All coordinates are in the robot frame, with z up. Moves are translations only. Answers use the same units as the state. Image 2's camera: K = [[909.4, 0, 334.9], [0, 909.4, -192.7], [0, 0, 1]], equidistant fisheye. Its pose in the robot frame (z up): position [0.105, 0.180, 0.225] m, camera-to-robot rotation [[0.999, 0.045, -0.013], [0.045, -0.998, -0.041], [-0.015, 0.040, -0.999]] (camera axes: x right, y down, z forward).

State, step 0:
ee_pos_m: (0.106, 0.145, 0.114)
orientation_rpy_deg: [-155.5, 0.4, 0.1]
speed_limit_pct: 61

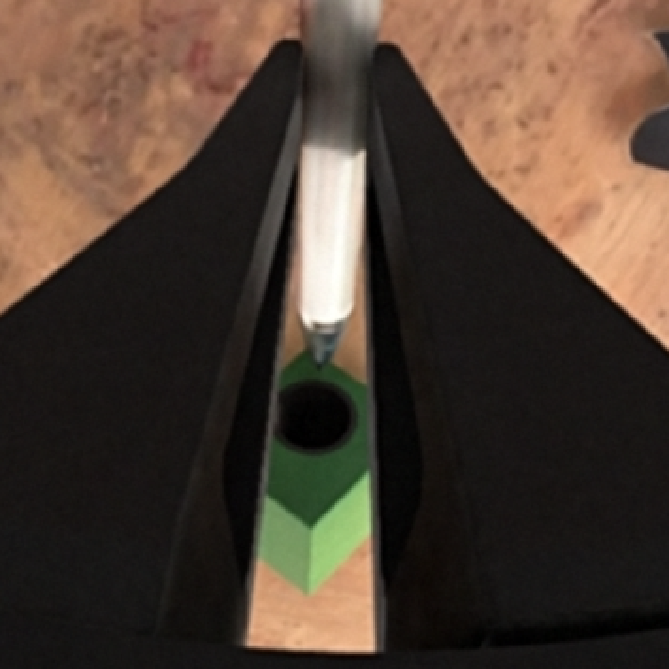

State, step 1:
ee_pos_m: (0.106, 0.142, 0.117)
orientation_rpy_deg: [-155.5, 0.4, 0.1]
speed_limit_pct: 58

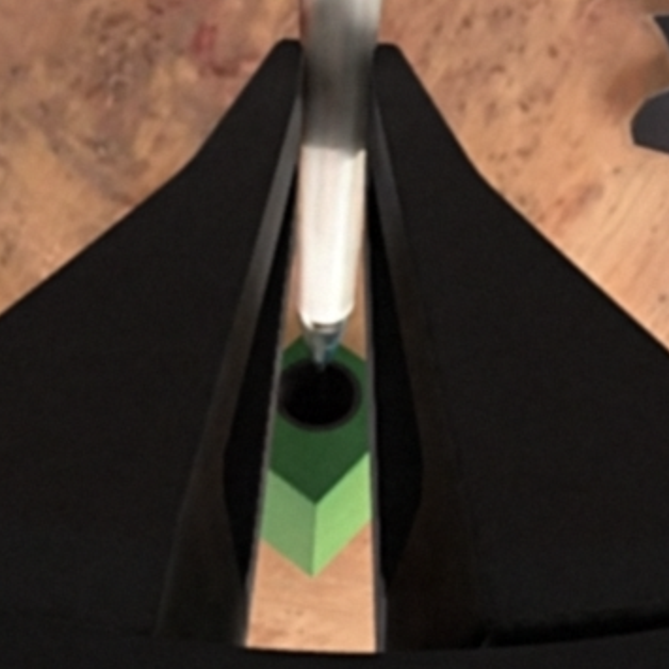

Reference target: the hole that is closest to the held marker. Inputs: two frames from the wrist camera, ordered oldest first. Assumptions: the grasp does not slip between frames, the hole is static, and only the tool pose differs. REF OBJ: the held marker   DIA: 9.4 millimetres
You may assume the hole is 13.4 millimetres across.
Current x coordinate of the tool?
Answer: 0.106
